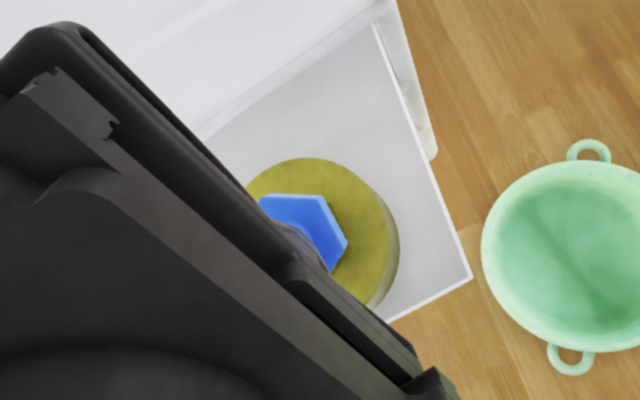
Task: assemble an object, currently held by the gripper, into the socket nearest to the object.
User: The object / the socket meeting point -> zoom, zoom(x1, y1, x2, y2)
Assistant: zoom(180, 120, 410, 350)
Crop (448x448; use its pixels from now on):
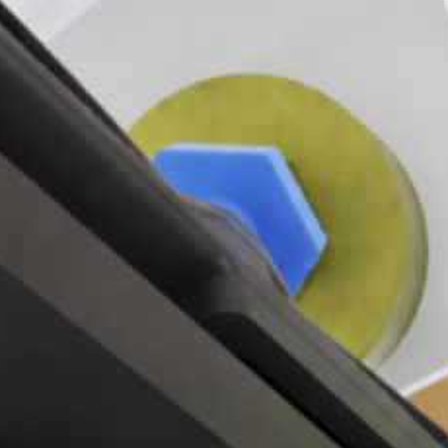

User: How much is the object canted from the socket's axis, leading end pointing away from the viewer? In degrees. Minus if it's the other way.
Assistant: 13

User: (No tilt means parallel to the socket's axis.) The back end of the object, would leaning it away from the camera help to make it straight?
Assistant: Yes

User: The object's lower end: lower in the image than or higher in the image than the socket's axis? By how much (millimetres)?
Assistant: 1.4 mm higher

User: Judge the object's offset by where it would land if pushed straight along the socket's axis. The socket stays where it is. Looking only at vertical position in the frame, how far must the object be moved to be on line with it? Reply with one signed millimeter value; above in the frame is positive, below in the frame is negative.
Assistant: -1.4 mm

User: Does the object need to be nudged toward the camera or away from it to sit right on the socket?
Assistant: Away from it

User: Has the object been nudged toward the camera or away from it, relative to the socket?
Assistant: Toward it

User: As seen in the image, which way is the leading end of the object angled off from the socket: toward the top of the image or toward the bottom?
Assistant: top

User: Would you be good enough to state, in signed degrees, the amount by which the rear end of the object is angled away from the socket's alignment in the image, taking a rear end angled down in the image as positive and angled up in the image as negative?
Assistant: +14°

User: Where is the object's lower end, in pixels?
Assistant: (224, 233)

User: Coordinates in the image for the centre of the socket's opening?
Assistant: (231, 241)

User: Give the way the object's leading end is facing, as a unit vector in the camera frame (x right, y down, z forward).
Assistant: [0.17, -0.11, 0.98]

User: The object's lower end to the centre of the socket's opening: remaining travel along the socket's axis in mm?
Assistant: 19.3 mm

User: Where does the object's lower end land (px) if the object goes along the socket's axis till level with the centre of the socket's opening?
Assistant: (253, 240)

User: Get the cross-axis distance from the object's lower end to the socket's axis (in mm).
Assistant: 6.1
